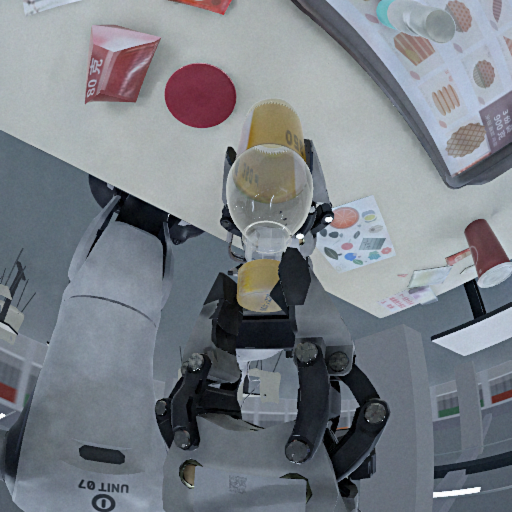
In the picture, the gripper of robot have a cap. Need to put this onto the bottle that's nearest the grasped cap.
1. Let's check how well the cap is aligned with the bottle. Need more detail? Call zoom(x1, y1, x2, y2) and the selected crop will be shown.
zoom(220, 210, 340, 330)
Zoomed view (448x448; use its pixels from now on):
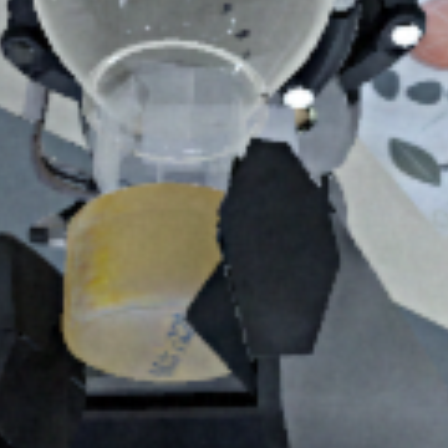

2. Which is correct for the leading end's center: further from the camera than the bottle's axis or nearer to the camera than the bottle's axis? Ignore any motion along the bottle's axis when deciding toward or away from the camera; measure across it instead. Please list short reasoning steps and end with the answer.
Leading end at (170, 236), bottle at (171, 188)
Gap along the axis ≈ 11.1 mm
Pushed straight on, it lands at (172, 172)
Its miss has a component of 16.0 px nearer to the camera
Scale that way ≈ 3.73 px/mm
Offset = 16.0 / 3.73 = 4.3 mm
So: nearer

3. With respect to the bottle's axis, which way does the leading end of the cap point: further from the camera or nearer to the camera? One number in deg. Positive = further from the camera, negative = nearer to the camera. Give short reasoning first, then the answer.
If it were straight, the cap would be seen about 59° from end-on
It's seen about 60° from end-on
Its back end leans 60 - 59 = 1° further from the camera, so its leading end points nearer to the camera
So: -1

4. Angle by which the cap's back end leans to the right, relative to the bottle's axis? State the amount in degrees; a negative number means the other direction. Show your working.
Leading end at (170, 236)
10 mm back along its center line: (169, 299)
If it were straight, that would be at (167, 299)
The difference has a component of 1.8 px to the right
At about 7.31 px/mm, that's 1.8 / 7.31 = 0.2 mm
Its back end leans asin(0.2 / 10) = 1° that way, so its leading end points to the left
So: 1
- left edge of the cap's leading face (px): (67, 233)
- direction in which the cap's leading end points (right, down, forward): [0.03, -0.83, 0.55]
